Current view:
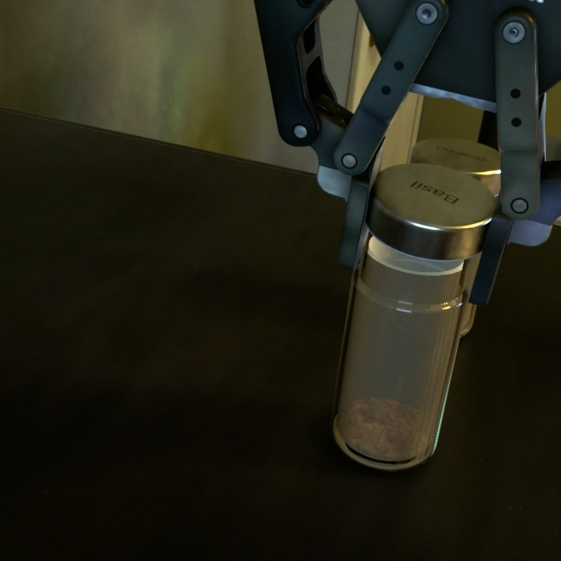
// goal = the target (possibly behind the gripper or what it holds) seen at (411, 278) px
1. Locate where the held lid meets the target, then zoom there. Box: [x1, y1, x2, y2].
[291, 130, 561, 400]
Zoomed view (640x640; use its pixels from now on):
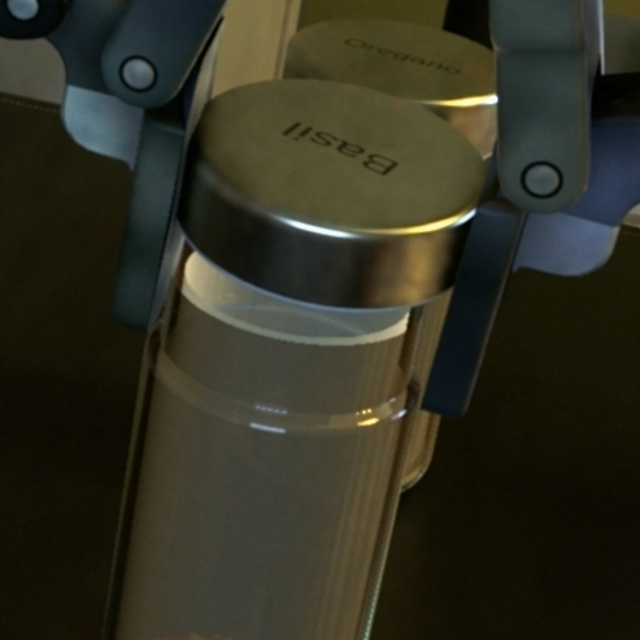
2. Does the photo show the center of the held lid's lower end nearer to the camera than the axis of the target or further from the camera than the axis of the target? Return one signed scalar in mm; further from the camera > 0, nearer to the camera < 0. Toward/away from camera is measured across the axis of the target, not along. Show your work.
Bottom at (321, 229), target at (285, 352)
Gap along the axis ≈ 26.2 mm
Pushed straight on, it lands at (293, 383)
Its miss has a component of 29.1 px nearer to the camera
Scale that way ≈ 2.98 px/mm
Offset = 29.1 / 2.98 = 9.8 mm
=> -9.8
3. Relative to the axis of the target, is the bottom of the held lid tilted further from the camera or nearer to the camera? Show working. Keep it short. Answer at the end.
Bottom at (321, 229)
10 mm back along its center line: (334, 171)
If it were straight, that would be at (333, 167)
The difference has a component of 3.0 px nearer to the camera
At about 2.65 px/mm, that's 3.0 / 2.65 = 1.1 mm
Its upper end leans asin(1.1 / 10) = 6° that way, so its bottom points further from the camera
=> Further
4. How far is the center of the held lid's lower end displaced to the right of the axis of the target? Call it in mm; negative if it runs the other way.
+2.1
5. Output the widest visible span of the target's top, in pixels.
273
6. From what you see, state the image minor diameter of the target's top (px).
124
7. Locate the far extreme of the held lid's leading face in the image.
(334, 158)
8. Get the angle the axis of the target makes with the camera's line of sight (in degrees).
63
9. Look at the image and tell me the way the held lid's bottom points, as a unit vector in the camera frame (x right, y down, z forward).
[-0.10, 0.81, 0.58]
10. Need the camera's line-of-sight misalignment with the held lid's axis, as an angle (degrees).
60
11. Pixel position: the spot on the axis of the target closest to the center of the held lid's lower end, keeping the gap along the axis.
(312, 201)
